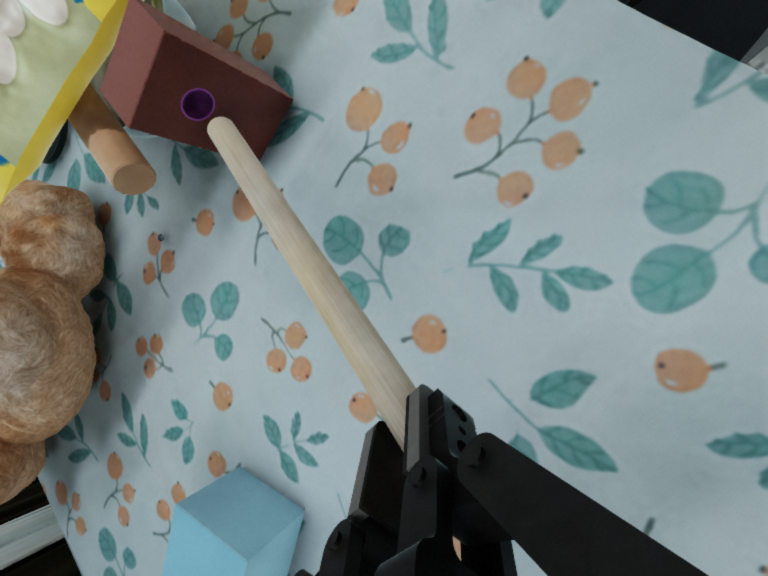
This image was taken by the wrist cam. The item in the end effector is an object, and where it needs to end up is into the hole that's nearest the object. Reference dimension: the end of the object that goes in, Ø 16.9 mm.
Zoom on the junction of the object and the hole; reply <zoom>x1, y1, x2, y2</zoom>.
<zoom>150, 40, 320, 210</zoom>
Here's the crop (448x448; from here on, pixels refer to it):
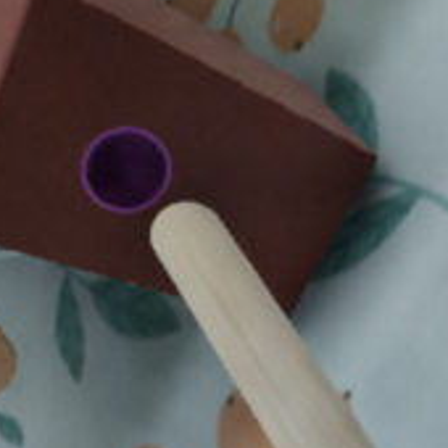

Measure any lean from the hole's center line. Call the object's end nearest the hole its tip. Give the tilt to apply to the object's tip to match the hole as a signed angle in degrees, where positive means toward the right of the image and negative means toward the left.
-5.0°

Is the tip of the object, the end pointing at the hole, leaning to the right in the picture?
Yes

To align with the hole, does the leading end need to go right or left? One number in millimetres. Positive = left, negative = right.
0.8

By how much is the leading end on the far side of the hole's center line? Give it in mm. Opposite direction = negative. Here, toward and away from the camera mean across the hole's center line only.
6.6

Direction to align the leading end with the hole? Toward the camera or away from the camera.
Toward

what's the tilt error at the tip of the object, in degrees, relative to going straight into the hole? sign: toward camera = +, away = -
-9.4°

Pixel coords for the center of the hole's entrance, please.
[127, 171]

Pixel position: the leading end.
[187, 234]

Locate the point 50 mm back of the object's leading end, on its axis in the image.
[266, 356]

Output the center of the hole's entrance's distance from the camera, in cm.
28.0 cm

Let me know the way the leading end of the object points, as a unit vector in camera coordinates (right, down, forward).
[-0.54, -0.72, 0.44]

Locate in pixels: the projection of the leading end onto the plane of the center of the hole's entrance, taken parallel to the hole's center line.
[147, 188]

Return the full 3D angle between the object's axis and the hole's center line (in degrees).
10.7°
